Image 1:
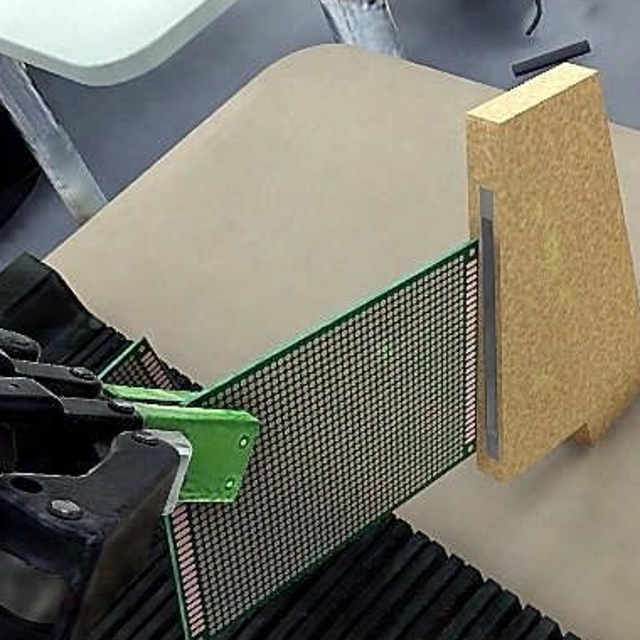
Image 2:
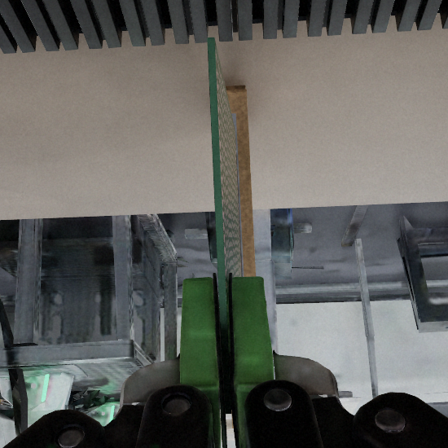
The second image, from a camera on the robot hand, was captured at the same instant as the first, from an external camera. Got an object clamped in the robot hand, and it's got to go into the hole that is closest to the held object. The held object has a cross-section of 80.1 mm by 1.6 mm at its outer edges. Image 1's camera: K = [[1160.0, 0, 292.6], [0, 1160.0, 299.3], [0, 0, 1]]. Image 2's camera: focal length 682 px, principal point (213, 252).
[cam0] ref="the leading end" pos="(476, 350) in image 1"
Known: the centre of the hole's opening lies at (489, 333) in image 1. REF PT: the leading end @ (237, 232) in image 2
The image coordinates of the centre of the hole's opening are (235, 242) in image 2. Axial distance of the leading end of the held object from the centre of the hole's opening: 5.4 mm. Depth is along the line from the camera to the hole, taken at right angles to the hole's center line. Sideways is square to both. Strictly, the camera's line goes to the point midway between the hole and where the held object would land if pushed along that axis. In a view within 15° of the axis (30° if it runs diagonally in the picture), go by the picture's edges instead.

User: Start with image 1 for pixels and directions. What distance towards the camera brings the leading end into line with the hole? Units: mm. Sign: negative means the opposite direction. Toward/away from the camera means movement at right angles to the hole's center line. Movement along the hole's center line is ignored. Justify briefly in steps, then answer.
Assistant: Leading end at (476, 350), hole at (489, 333)
Gap along the axis ≈ 5.4 mm
Pushed straight in, it lands at (487, 342)
Its miss has a component of 6.6 px further from the camera
Scale that way ≈ 1.96 px/mm
Offset = 6.6 / 1.96 = 3.4 mm
Answer: 3.4
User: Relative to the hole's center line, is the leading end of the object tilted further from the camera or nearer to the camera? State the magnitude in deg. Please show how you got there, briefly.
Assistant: If it were straight, the object would be seen about 53° from end-on
It's seen about 50° from end-on
Its tail end leans 53 - 50 = 3° nearer to the camera, so its leading end points further from the camera
Answer: Further, 3°
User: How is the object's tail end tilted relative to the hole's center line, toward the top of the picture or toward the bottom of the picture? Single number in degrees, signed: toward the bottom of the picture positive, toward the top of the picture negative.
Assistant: -1
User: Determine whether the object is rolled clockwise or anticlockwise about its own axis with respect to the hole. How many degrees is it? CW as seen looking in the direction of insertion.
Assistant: 0°
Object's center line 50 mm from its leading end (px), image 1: (363, 422)
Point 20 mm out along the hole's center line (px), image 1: (446, 362)
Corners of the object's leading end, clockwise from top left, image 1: (475, 237), (479, 238), (476, 451), (473, 449)
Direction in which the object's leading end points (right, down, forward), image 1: [0.74, -0.40, 0.55]
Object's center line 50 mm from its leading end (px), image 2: (232, 230)
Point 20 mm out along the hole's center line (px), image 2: (234, 240)
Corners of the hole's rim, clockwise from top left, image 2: (225, 139), (235, 138), (246, 347), (235, 347)
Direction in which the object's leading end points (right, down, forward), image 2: [0.07, -0.02, 1.00]
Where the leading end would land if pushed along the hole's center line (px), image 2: (237, 232)
